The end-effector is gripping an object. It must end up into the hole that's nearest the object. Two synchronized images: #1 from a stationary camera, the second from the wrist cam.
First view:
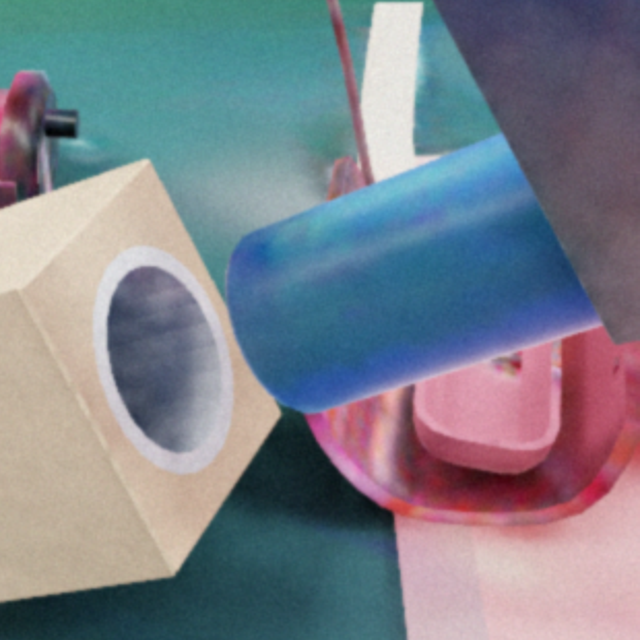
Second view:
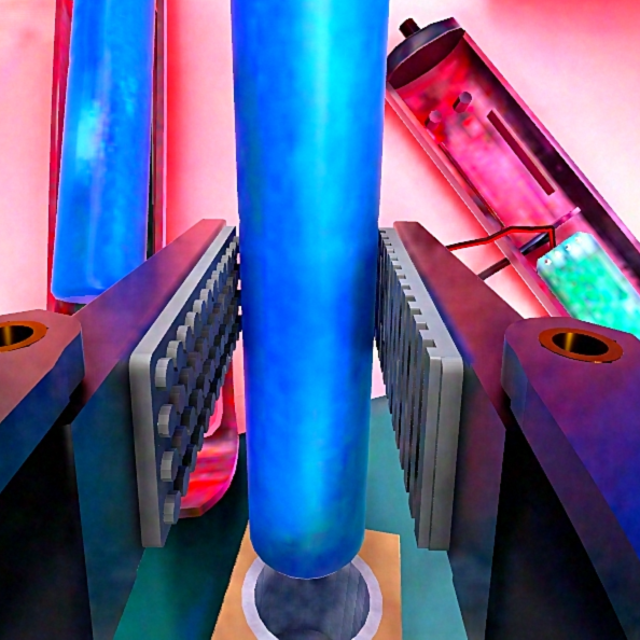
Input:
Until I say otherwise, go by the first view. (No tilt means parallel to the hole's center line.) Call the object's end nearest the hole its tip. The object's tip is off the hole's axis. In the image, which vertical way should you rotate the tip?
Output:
Up

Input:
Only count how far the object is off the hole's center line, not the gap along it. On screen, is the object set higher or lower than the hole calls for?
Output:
higher

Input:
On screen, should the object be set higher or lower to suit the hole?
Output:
lower

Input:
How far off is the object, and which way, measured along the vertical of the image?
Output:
0.7 mm toward the top

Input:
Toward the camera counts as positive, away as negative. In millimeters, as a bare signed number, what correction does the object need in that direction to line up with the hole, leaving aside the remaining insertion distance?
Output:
2.4

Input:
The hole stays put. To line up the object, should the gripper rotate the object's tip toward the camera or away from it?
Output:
Rotate the tip 3° away from the camera.

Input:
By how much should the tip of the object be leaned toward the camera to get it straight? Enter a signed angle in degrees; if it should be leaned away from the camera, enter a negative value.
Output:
-3°
